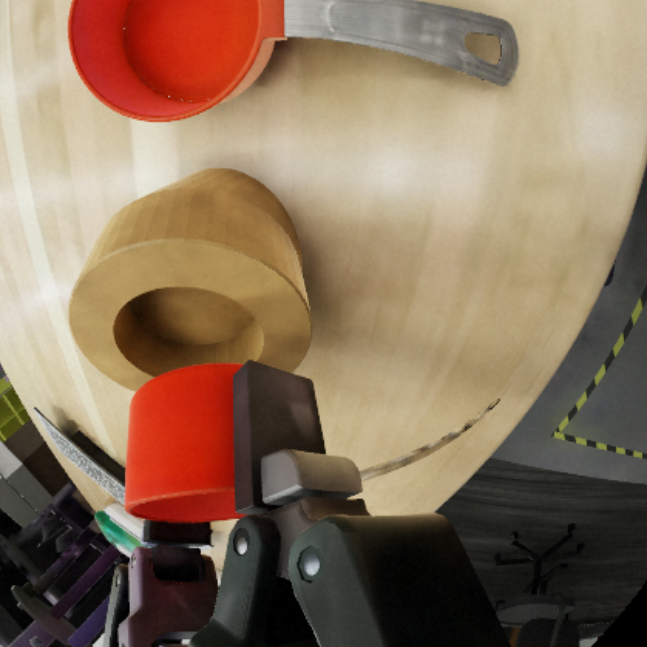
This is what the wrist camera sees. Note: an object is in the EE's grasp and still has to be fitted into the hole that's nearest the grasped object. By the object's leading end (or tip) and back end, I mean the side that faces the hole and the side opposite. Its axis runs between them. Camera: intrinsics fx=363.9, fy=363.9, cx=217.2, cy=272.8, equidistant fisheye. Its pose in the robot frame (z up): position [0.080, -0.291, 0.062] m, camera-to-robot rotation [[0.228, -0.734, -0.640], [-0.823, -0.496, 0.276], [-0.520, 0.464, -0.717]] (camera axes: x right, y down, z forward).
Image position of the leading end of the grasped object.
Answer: [209, 401]
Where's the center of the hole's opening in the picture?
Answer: [187, 343]
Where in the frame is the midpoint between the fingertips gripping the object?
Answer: [219, 411]
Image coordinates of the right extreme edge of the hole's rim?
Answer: [263, 349]
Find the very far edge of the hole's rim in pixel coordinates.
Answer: [186, 384]
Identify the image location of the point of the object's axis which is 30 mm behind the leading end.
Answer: [219, 491]
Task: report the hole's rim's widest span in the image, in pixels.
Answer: 151 px
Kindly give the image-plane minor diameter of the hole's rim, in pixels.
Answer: 97 px
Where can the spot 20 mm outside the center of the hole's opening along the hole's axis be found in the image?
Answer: [182, 392]
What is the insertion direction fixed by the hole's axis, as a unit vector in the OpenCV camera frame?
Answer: [0.03, -0.63, 0.77]
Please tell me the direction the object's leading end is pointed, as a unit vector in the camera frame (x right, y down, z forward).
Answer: [-0.11, -0.68, 0.72]
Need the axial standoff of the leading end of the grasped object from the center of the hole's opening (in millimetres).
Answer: 20 mm
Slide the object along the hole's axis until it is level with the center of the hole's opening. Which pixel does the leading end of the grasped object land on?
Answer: [212, 352]
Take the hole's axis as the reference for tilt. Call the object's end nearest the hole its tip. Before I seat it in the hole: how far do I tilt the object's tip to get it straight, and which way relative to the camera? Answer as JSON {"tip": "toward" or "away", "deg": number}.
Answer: {"tip": "away", "deg": 4}
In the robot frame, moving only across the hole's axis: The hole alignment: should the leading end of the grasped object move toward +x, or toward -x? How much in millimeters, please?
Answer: +x, 2 mm
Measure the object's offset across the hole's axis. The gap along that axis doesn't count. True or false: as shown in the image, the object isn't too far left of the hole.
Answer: True
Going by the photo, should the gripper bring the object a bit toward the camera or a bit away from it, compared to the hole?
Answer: A bit toward the camera, 4 mm.
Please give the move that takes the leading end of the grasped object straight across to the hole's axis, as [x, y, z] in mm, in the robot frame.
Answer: [2.4, 8.0, 4.6]
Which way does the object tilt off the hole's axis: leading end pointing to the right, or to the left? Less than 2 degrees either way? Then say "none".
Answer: Left
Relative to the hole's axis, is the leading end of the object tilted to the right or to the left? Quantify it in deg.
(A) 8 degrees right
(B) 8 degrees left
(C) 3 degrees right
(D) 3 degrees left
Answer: B
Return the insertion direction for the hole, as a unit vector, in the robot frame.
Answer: [-0.02, 0.50, -0.86]
